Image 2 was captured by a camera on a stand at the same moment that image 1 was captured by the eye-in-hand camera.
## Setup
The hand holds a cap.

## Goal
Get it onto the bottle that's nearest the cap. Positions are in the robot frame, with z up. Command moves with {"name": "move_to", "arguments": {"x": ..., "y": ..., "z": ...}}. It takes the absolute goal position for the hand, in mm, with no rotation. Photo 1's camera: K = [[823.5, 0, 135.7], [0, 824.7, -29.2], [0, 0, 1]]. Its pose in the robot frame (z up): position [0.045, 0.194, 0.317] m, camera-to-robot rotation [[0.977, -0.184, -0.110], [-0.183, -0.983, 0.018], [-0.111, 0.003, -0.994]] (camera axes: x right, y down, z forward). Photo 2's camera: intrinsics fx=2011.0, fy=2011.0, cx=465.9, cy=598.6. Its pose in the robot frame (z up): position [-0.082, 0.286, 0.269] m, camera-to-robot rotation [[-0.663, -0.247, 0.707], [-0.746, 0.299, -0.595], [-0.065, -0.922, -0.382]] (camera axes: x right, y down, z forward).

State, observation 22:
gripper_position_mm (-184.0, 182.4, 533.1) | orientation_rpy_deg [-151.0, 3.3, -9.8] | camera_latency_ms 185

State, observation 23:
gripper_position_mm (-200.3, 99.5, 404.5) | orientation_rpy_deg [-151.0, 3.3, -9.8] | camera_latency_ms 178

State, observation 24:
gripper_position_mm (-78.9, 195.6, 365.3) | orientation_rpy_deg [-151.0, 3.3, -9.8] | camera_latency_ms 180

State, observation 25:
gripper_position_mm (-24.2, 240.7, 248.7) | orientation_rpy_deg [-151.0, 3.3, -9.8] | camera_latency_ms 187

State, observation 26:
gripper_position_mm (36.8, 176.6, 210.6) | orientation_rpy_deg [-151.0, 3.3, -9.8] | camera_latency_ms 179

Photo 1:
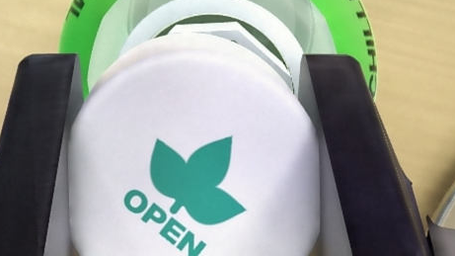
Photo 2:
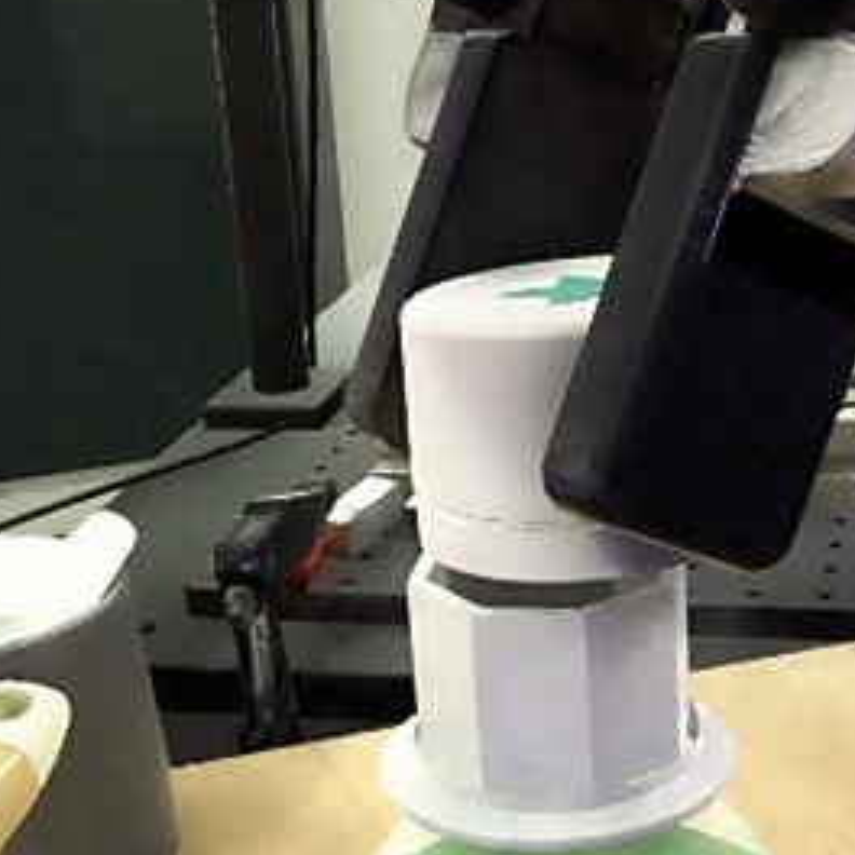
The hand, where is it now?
(36.8, 176.6, 210.6)

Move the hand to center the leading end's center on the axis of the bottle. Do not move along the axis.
{"name": "move_to", "arguments": {"x": 39.8, "y": 179.4, "z": 210.6}}

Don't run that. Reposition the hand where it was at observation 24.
{"name": "move_to", "arguments": {"x": -78.9, "y": 195.6, "z": 365.3}}
